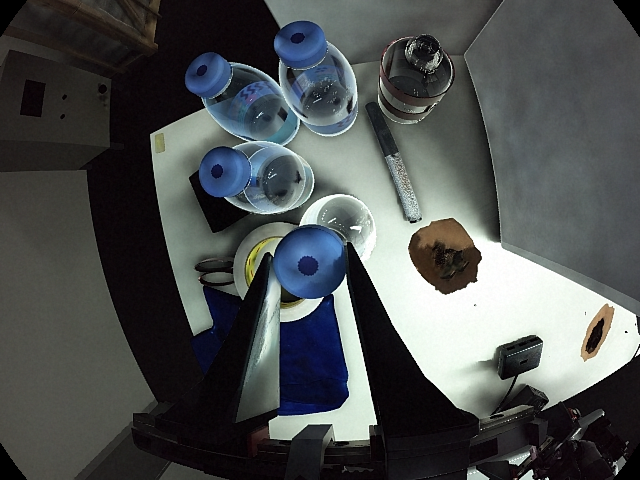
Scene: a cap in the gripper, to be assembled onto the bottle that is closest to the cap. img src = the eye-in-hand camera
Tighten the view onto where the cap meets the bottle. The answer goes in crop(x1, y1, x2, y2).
crop(240, 190, 380, 330)
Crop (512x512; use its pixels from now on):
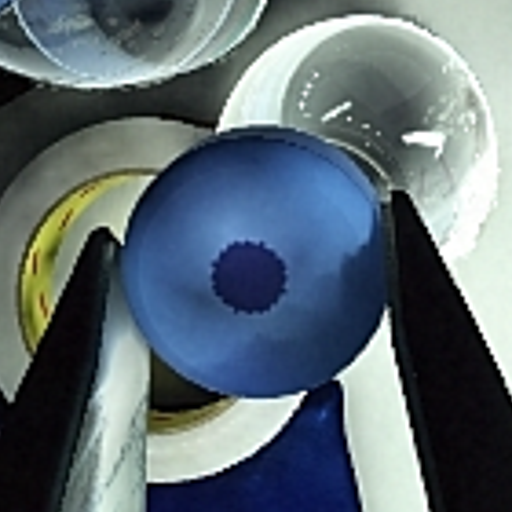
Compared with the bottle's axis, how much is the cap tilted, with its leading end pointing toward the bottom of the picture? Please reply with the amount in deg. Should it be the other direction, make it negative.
-2
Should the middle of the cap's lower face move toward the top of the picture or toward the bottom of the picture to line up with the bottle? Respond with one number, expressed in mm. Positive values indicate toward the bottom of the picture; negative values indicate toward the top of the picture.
3.2
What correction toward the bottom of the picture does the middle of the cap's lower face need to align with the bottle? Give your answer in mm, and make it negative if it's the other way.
3.2
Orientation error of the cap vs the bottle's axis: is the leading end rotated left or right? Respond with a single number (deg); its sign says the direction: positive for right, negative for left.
-4
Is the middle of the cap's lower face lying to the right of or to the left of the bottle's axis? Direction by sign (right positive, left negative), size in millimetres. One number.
-2.1
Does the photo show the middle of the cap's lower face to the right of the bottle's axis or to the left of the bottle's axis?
Left
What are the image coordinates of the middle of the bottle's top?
[321, 213]
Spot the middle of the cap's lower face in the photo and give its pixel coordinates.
[264, 248]
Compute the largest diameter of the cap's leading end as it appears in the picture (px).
251
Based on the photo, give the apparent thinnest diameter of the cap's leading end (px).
238
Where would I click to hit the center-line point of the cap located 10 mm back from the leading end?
[254, 272]
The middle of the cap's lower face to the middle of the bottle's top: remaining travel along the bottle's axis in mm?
Unclear when looking along the axis: roughly 30 to 47 mm. A look from the side would settle it.
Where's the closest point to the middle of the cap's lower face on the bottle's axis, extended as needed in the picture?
[281, 274]
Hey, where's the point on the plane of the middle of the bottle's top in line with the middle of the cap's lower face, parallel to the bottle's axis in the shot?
[308, 193]
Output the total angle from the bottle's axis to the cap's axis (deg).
4
